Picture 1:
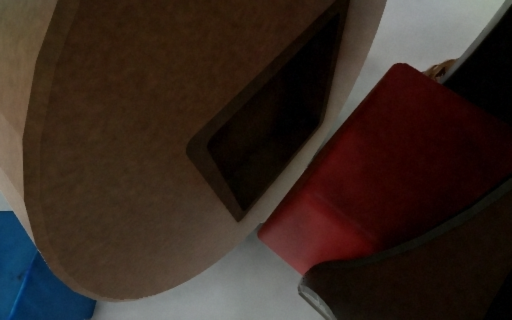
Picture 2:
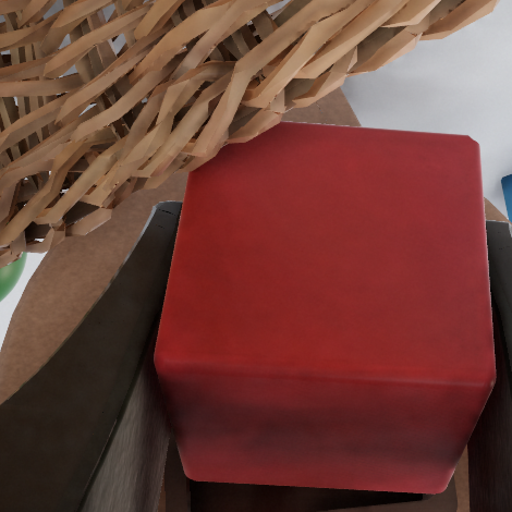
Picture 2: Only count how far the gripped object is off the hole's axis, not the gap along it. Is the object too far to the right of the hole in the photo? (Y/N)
Y

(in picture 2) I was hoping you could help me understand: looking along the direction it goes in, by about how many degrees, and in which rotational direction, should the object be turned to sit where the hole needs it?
9° counterclockwise

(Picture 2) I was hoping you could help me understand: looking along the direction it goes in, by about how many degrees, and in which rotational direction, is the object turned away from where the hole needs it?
9° clockwise

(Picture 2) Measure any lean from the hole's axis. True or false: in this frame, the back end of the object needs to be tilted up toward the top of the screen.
False

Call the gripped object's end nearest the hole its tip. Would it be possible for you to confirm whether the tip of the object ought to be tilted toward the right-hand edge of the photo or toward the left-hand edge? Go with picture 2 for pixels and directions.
It ought to be tilted toward the left-hand edge.

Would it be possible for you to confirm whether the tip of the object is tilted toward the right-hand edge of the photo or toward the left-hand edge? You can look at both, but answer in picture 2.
It is tilted toward the right-hand edge.

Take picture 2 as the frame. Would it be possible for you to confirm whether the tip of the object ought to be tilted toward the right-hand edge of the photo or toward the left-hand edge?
It ought to be tilted toward the left-hand edge.
